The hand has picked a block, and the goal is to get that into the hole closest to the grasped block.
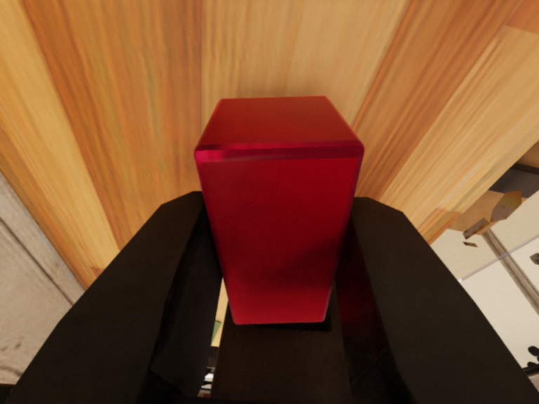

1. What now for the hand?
Tilt the block's rear end 5° to the near side, pivoting on its leading end. Roll it 5° clockwise, as seen from its rear end. Shift the block 5.9 mm right and 5.8 mm to the far side. Then guide it straight in.
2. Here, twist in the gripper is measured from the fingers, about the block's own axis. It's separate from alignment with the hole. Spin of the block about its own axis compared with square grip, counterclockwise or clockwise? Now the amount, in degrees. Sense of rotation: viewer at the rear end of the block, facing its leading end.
4° counterclockwise
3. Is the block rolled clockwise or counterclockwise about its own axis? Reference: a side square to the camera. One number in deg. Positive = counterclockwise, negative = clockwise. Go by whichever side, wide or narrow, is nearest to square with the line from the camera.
2
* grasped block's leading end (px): (277, 281)
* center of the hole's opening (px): (292, 289)
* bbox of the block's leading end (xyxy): [233, 247, 325, 326]
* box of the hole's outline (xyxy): [252, 255, 332, 332]
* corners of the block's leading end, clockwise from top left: (240, 250), (310, 247), (325, 323), (233, 326)
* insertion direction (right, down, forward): [0.03, 0.73, 0.68]
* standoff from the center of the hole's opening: 16.1 mm
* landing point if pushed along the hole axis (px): (277, 301)
